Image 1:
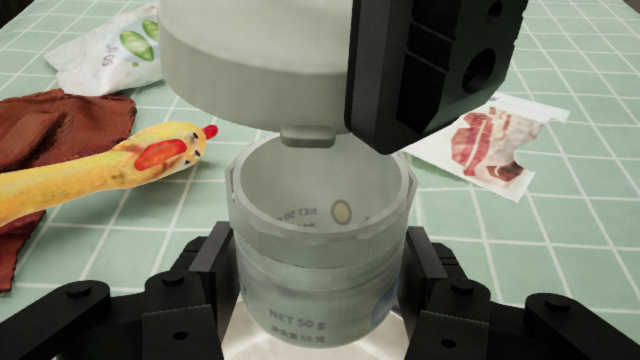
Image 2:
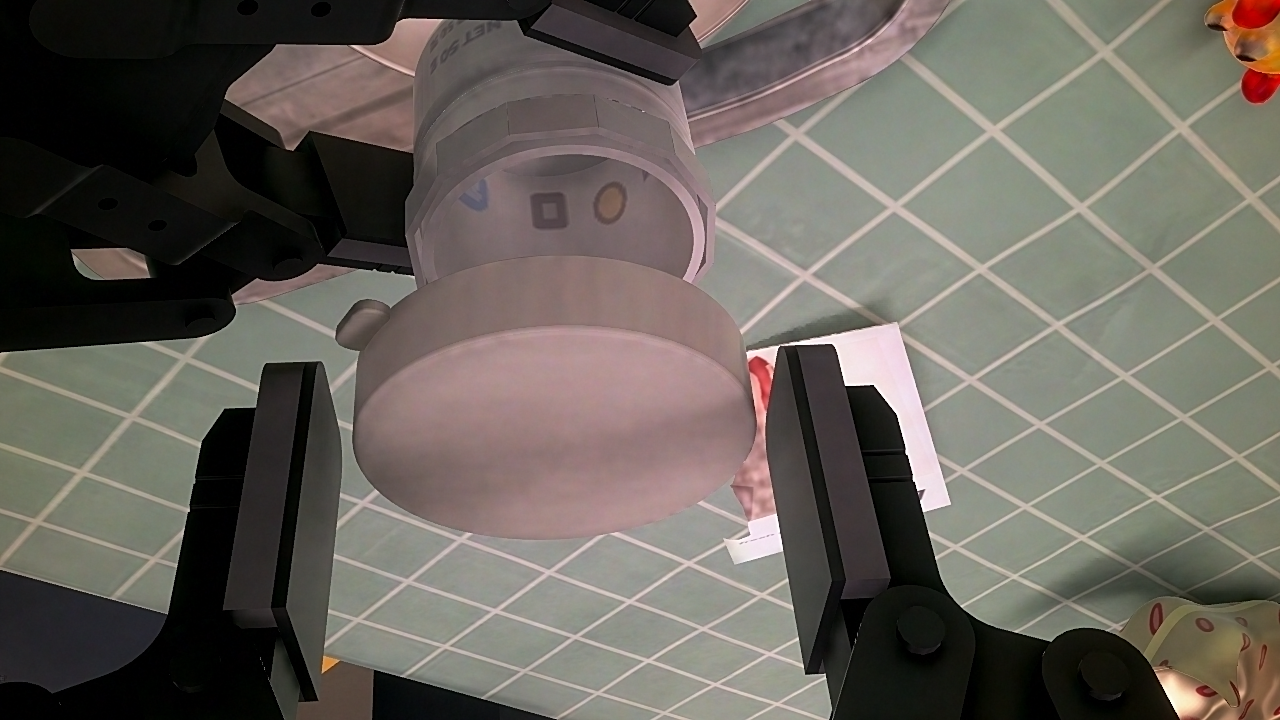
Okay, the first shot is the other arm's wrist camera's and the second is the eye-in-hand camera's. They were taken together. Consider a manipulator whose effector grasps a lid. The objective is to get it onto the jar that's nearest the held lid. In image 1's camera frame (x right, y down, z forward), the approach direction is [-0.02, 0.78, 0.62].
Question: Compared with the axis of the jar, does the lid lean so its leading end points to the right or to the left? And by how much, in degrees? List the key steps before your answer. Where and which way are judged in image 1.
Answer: Leading end at (296, 71)
10 mm back along its center line: (300, 23)
If it were straight, that would be at (295, 23)
The difference has a component of 5.0 px to the right
At about 5.26 px/mm, that's 5.0 / 5.26 = 1.0 mm
Its back end leans asin(1.0 / 10) = 6° that way, so its leading end points to the left
So: left, 6°
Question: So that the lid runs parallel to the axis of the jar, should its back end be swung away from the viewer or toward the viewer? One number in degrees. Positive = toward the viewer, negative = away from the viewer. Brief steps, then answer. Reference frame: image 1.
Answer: If it were straight, the lid would be seen about 63° from end-on
It's seen about 65° from end-on
Its back end leans 65 - 63 = 2° away from the viewer, so its leading end points toward the viewer
So: +2
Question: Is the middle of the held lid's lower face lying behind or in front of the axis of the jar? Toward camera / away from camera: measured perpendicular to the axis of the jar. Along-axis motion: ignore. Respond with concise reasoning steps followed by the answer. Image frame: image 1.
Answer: Image 1: leading end at (296, 71), jar at (321, 171)
Image 2: leading end at (541, 373), jar at (564, 256)
Let g be the gap along the axis, d the offset away from image 1's camera, and s the offset to the right in image 1
s ≈ -5.9 mm
In image 1 it looks 20.1 mm out along the axis: 0.79 g + 0.61 d + 0.02 s = 20.1
In image 2 it looks -4.8 mm across the axis (right is positive): 0.76 d - 0.65 s = -4.8
Solving: g = 34.4 mm, d = -11.4 mm
So: in front
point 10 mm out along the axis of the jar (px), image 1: (322, 139)
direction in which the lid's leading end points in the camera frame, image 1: [-0.11, 0.80, 0.59]
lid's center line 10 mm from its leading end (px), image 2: (543, 436)
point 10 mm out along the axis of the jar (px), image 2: (569, 301)
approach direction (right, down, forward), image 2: [-0.11, -0.76, 0.65]
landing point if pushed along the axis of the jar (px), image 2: (528, 204)
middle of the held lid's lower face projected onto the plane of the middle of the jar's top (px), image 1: (297, 200)
